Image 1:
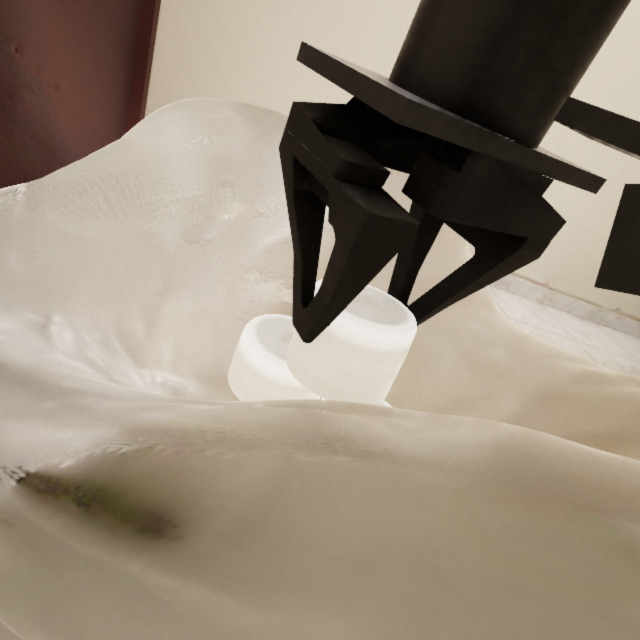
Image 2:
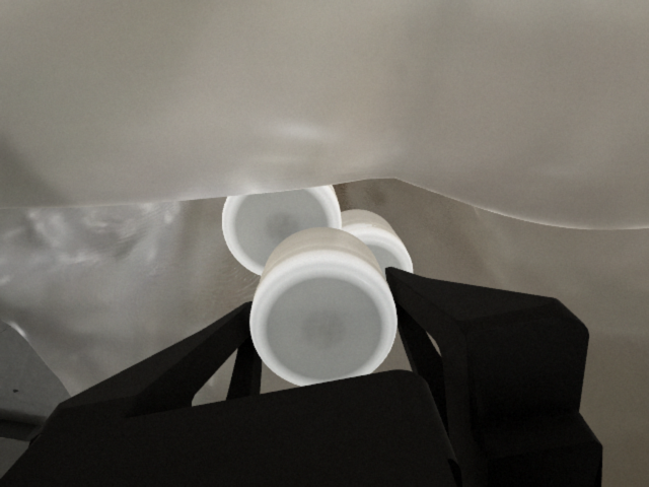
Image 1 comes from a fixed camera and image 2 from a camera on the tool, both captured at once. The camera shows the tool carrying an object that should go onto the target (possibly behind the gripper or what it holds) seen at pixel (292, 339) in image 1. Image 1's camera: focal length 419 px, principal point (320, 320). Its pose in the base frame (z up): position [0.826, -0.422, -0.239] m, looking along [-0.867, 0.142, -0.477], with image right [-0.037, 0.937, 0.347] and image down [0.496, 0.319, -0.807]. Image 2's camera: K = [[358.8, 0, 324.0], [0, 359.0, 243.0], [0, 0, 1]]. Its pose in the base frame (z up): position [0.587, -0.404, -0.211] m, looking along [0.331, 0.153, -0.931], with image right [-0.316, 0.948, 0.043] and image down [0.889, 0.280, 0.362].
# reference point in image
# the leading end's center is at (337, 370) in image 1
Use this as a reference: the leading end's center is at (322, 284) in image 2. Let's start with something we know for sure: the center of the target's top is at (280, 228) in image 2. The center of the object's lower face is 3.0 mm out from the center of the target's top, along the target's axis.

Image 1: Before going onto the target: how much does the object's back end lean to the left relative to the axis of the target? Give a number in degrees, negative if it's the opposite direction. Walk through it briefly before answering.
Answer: Leading end at (337, 370)
30 mm back along its center line: (358, 319)
If it were straight, that would be at (361, 321)
The difference has a component of 3.3 px to the left
At about 2.15 px/mm, that's 3.3 / 2.15 = 1.5 mm
Its back end leans asin(1.5 / 30) = 3° that way, so its leading end points to the right
Answer: 3
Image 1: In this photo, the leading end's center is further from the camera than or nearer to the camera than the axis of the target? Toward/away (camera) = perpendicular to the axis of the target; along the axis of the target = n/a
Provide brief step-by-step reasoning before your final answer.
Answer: Image 1: leading end at (337, 370), target at (292, 339)
Image 2: leading end at (322, 284), target at (280, 228)
Let g be the gap along the axis, d the offset away from image 1's camera, and s the offset to the right in image 1
s ≈ 27.9 mm
In image 1 it looks -6.0 mm out along the axis: 0.84 g + 0.53 d - 0.04 s = -6.0
In image 2 it looks 20.6 mm out along the axis: 0.33 g - 0.91 d + 0.25 s = 20.6
Solving: g = 3.0 mm, d = -13.9 mm
Answer: Nearer
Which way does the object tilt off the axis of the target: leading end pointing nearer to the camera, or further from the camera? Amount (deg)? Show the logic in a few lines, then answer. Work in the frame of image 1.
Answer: If it were straight, the object would be seen about 56° from end-on
It's seen about 59° from end-on
Its back end leans 59 - 56 = 3° further from the camera, so its leading end points nearer to the camera
Answer: Nearer, 3°
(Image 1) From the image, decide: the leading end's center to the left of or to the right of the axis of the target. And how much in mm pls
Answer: Right, 27.9 mm
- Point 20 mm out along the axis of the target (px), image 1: (304, 308)
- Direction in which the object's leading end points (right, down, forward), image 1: [-0.31, 0.85, 0.43]
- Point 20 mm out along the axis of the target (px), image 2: (277, 246)
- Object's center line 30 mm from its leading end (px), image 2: (323, 317)
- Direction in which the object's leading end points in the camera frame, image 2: [-0.03, -0.29, 0.96]
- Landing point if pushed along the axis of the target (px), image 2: (321, 281)
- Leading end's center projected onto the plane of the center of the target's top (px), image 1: (335, 374)
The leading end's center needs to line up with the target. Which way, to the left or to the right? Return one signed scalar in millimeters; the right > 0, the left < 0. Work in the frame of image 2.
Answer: -19.0
